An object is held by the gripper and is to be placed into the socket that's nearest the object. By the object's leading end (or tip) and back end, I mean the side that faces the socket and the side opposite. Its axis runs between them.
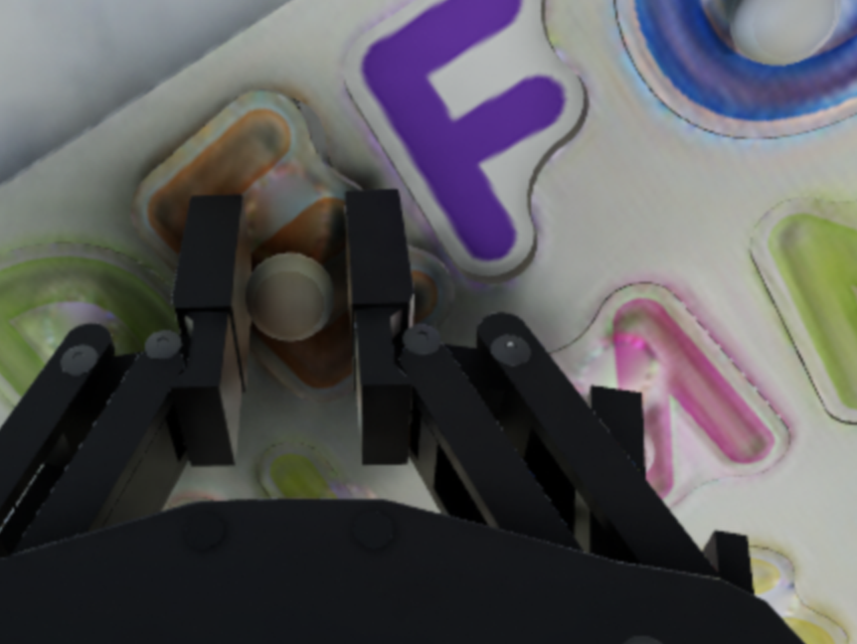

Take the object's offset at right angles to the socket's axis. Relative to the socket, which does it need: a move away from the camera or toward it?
away
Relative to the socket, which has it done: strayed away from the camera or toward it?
toward
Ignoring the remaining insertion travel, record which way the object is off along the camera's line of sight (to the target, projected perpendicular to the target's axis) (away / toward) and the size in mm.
Toward, 2.8 mm
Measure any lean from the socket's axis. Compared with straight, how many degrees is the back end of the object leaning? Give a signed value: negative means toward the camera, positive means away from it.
-7.1°
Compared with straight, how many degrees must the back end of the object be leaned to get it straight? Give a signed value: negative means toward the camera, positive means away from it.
+7.1°
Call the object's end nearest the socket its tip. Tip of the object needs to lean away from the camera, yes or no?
No
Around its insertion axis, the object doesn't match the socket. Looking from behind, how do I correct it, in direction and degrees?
Clockwise by 8.2°
